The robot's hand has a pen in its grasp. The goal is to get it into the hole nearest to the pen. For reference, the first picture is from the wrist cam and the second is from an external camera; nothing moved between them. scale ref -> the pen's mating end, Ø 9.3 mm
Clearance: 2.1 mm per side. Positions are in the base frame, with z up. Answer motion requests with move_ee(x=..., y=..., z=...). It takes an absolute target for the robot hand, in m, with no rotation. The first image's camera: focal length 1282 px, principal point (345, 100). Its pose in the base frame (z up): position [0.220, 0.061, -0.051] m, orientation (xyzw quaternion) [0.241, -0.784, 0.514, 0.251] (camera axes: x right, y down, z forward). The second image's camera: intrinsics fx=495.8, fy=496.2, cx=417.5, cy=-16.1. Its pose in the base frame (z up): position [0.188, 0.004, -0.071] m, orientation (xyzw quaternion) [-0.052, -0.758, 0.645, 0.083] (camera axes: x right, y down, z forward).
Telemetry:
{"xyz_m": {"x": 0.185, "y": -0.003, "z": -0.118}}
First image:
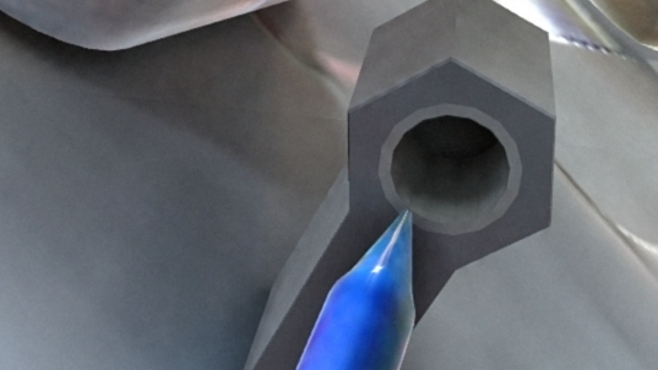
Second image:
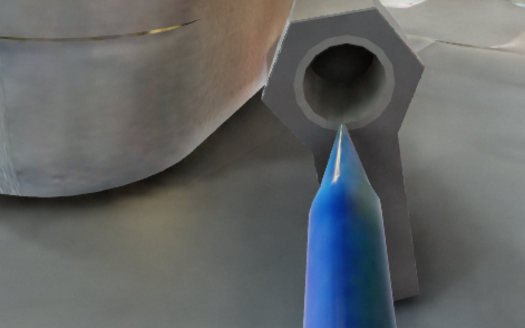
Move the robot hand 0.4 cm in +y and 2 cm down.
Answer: move_ee(x=0.185, y=0.001, z=-0.138)
